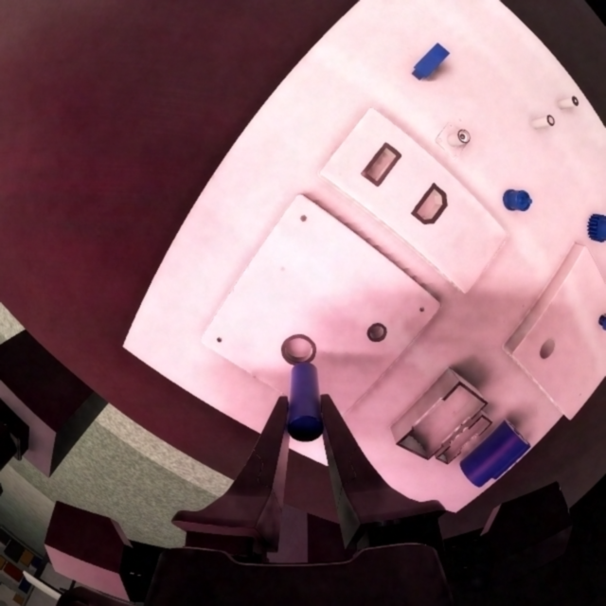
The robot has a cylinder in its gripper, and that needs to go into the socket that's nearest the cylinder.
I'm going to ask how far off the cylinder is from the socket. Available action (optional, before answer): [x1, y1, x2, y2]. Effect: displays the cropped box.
[240, 280, 400, 440]
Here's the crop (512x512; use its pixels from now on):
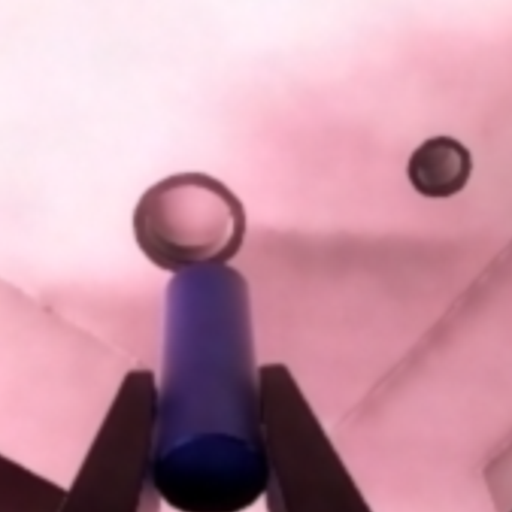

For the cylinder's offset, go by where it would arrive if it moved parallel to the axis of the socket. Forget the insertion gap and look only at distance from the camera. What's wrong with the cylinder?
Too far from the camera.

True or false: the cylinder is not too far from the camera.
False

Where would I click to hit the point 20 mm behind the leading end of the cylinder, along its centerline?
[208, 360]

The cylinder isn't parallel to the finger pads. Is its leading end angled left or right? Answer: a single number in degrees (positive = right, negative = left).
+1

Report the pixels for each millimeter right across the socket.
5.2

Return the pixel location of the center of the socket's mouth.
[189, 225]

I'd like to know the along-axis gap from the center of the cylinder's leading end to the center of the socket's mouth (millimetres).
16.8

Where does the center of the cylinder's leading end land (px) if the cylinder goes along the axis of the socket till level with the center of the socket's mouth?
[207, 253]

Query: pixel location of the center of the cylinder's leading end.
[207, 298]

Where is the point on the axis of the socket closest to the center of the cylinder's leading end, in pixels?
[188, 268]
